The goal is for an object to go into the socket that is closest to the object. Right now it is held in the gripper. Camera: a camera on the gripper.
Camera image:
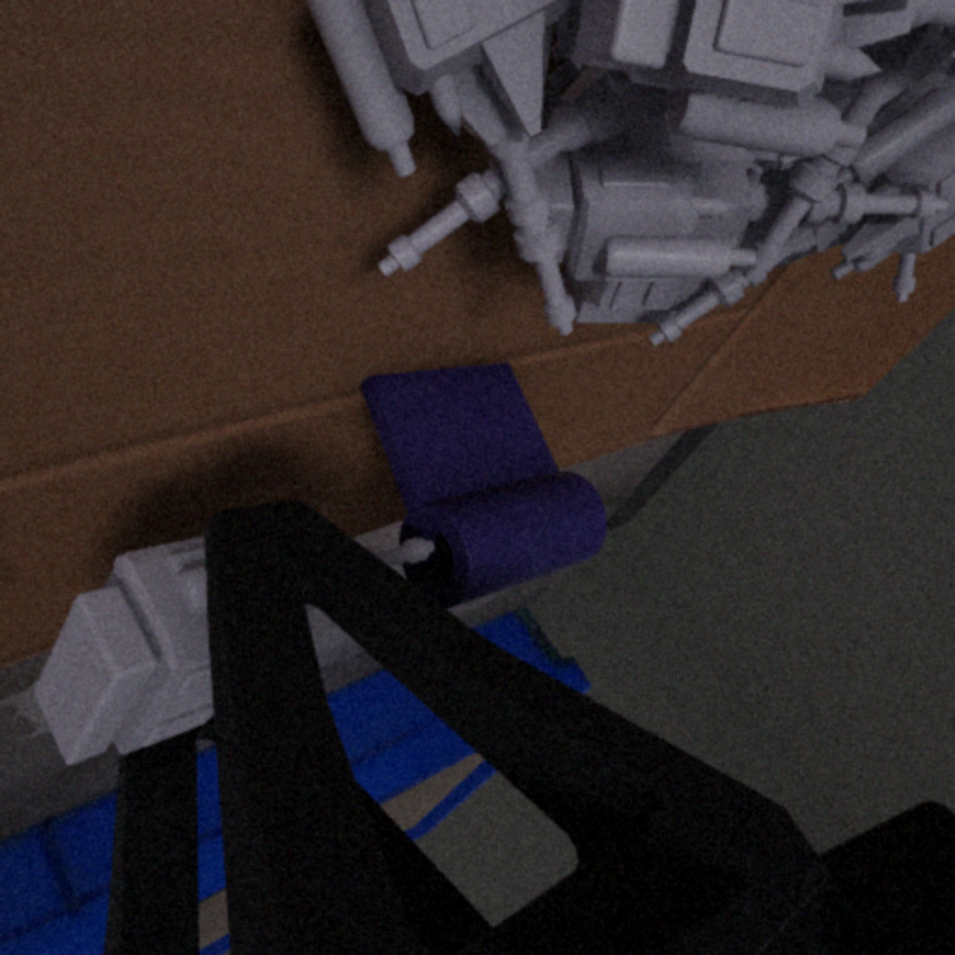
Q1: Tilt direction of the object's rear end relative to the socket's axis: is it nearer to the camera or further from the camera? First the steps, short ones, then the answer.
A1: Leading end at (430, 546)
50 mm back along its center line: (180, 617)
If it were straight, that would be at (165, 619)
The difference has a component of 12.8 px nearer to the camera
At about 2.82 px/mm, that's 12.8 / 2.82 = 4.5 mm
Its rear end leans asin(4.5 / 50) = 5° that way, so its leading end points further from the camera
So: Nearer
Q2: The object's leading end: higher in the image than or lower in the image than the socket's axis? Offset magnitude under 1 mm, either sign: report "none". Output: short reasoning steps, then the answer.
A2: Leading end at (430, 546), socket at (432, 556)
Gap along the axis ≈ 2.0 mm
Pushed straight in, it lands at (438, 543)
Its miss has a component of 10.9 px toward the top of the picture
Scale that way ≈ 5.44 px/mm
Offset = 10.9 / 5.44 = 2.0 mm
So: Higher
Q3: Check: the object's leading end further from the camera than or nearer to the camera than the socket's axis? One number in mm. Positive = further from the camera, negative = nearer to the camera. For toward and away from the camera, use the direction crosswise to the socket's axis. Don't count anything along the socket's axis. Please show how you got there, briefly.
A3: Leading end at (430, 546), socket at (432, 556)
Gap along the axis ≈ 2.0 mm
Pushed straight in, it lands at (438, 543)
Its miss has a component of 9.3 px nearer to the camera
Scale that way ≈ 3.4 px/mm
Offset = 9.3 / 3.4 = 2.7 mm
So: -2.7
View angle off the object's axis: 46°
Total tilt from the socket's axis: 5°
